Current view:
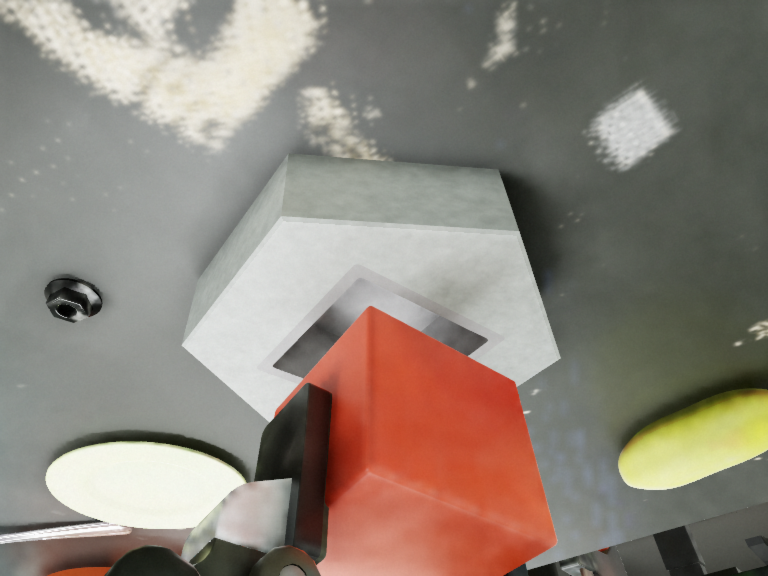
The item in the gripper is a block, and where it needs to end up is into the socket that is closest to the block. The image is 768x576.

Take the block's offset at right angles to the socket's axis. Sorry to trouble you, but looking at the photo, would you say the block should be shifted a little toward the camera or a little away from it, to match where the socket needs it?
away
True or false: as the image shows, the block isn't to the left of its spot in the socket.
True
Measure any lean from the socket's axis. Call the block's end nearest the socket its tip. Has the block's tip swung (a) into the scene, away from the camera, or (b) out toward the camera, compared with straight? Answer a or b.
a
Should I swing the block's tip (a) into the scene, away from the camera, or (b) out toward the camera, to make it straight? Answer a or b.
b
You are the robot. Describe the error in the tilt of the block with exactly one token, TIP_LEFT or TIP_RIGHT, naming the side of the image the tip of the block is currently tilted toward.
TIP_RIGHT
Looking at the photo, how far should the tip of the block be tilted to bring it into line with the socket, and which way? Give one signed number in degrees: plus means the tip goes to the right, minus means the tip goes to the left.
-2°
